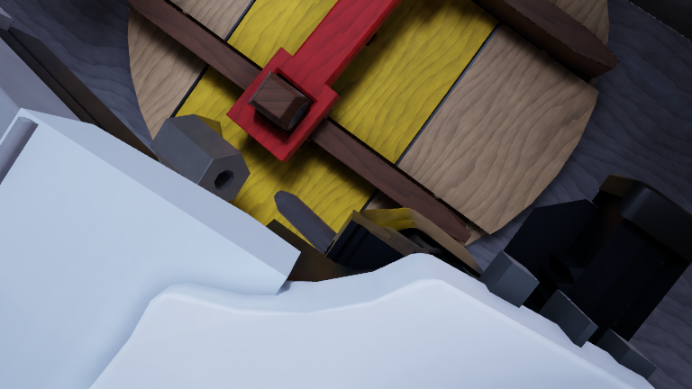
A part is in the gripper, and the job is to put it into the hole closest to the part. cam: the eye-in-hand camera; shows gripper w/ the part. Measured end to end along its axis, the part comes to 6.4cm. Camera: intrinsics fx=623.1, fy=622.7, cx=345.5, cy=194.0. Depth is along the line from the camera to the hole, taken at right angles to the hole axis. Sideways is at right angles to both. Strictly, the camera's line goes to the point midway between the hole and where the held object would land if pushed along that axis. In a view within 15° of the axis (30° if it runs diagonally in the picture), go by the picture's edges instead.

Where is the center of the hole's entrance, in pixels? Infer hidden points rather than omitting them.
(224, 180)
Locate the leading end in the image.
(278, 195)
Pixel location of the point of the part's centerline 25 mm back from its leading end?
(324, 238)
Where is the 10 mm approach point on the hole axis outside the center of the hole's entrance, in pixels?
(241, 195)
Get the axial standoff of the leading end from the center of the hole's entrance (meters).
0.025 m
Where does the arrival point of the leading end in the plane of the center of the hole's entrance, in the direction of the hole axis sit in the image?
(234, 158)
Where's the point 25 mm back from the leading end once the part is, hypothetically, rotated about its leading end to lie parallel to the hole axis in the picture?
(330, 237)
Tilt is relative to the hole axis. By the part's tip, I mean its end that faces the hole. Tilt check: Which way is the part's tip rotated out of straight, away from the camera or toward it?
The tip is rotated 4.6° away from the camera.
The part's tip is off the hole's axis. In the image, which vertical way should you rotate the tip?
Down
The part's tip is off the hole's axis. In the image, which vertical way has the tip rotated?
Up
